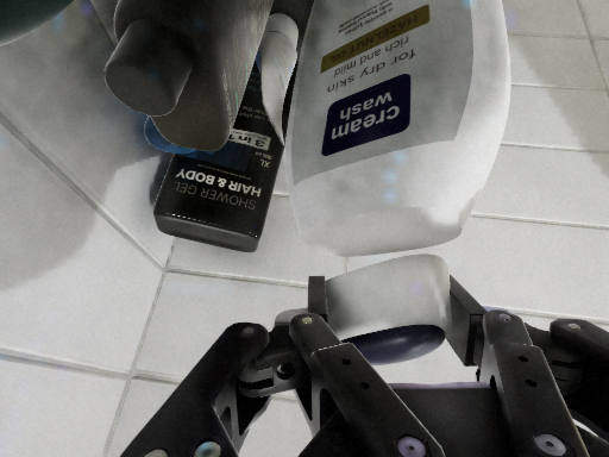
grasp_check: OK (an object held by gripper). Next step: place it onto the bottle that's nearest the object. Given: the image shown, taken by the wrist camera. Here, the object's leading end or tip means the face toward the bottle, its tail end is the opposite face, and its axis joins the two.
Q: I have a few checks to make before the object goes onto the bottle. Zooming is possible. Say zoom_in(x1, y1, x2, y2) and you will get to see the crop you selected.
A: zoom_in(170, 110, 510, 450)
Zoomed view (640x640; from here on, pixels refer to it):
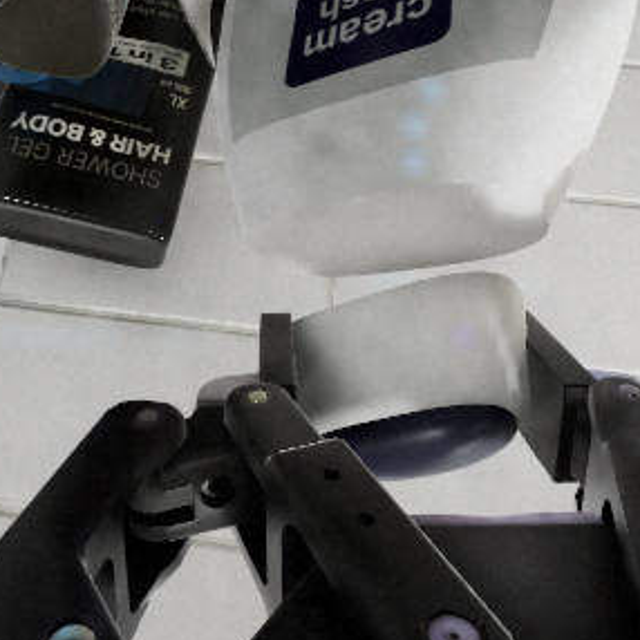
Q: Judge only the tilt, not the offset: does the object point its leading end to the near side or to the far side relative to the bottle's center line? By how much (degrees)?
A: far side, 6°
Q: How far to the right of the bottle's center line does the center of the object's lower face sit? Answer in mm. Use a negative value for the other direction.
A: +2.3
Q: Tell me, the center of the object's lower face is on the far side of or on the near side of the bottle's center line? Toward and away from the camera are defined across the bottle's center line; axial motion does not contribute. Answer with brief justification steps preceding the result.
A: Leading end at [392, 323], bottle at [385, 237]
Gap along the axis ≈ 6.7 mm
Pushed straight on, it lands at [393, 297]
Its miss has a component of 58.8 px to the far side
Scale that way ≈ 1.86 px/mm
Offset = 58.8 / 1.86 = 31.6 mm
So: far side
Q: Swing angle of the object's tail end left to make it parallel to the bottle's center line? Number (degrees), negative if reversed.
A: +9
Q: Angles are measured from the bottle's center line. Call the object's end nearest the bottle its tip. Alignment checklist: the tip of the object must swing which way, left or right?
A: right
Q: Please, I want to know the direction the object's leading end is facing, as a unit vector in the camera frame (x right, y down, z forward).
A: [-0.01, -0.82, 0.57]
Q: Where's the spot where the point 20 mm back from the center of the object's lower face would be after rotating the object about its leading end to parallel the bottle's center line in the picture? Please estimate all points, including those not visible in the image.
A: [388, 409]
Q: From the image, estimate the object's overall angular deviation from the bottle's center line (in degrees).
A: 11°
